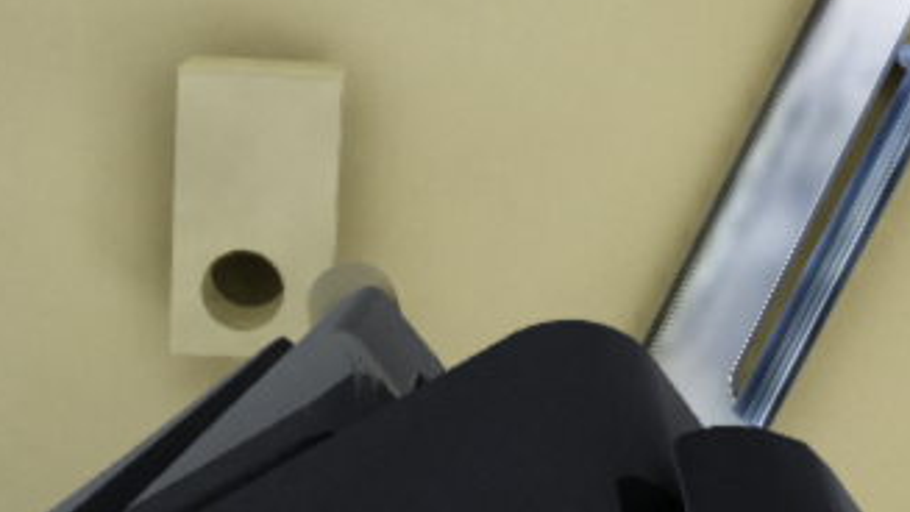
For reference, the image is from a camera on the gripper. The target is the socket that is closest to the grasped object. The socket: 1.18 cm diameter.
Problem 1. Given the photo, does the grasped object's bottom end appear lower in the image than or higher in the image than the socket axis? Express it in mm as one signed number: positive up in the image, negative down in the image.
5.2
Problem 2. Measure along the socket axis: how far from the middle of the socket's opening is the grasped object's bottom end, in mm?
Unclear from nearly end-on: roughly 13 to 37 mm. A look from the side would help.
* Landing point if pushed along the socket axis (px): (353, 255)
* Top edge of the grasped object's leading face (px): (352, 260)
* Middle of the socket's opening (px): (242, 290)
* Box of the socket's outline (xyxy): [201, 250, 283, 330]
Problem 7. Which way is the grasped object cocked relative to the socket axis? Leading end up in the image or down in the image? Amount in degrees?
Hard to tell from this view: somewhere between 28° up and 8° down. I'd look again from closer, or from another side.
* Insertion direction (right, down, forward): [0.02, -0.23, 0.97]
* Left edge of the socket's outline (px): (200, 290)
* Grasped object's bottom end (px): (351, 301)
